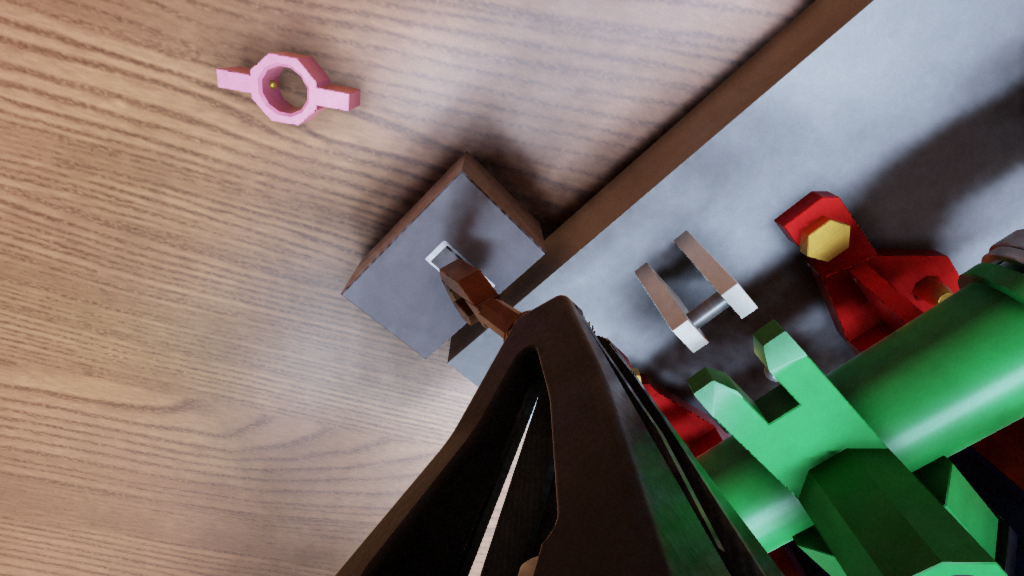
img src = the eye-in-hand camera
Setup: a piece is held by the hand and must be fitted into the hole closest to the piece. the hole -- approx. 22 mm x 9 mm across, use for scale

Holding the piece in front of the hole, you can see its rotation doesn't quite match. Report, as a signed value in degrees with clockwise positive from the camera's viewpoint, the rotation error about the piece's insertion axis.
+24 degrees
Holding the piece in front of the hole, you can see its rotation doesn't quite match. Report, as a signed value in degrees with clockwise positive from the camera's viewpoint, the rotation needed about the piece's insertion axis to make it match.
-24 degrees
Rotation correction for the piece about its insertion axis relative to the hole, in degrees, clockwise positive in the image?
-24
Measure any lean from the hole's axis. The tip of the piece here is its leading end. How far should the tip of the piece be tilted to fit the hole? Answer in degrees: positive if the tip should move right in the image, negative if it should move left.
+21°
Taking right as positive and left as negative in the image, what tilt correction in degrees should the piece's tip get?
21°
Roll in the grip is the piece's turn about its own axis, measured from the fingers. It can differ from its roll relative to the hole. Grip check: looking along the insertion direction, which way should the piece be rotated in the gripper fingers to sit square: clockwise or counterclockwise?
Counterclockwise
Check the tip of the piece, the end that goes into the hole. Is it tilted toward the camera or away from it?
Away from it
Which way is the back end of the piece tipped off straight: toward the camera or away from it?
The back end is tipped toward the camera.
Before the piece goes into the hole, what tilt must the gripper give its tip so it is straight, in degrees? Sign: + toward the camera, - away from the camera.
+17°
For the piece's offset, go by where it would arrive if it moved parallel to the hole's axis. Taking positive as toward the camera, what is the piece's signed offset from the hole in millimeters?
-0.7 mm
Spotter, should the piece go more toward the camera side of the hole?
Yes
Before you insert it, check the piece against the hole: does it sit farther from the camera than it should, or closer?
Farther
